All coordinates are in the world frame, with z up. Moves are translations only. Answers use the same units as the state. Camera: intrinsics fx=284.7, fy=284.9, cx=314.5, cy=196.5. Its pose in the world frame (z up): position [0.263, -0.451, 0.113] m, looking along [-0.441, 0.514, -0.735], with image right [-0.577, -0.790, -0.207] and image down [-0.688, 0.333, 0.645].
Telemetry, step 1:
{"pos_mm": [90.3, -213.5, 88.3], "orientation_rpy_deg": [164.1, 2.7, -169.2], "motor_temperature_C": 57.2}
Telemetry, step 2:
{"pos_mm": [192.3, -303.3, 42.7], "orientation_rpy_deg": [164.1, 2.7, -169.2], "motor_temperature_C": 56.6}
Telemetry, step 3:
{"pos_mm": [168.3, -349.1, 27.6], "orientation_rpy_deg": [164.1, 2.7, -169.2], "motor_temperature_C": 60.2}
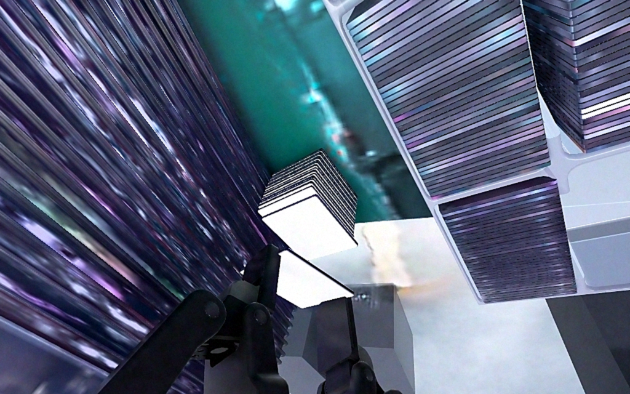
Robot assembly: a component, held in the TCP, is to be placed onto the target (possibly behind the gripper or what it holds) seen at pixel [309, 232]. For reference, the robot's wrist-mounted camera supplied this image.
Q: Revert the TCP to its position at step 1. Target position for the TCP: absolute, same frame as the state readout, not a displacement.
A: [90.3, -213.5, 88.3]
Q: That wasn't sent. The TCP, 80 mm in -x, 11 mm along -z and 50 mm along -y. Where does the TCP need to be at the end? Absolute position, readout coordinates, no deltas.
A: [88.3, -399.1, 16.6]
